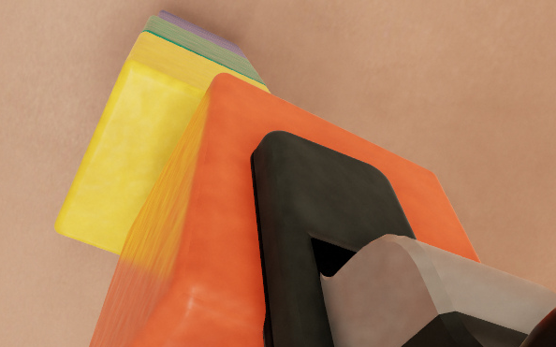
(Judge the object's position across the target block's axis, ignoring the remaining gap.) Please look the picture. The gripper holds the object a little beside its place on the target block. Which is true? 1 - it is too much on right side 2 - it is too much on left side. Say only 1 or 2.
1
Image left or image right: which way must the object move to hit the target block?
Image left
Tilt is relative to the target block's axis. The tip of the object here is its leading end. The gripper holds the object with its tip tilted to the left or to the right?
The tip is tilted to the right.
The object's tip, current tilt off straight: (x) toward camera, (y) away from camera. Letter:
x
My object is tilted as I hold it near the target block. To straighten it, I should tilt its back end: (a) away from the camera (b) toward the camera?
b
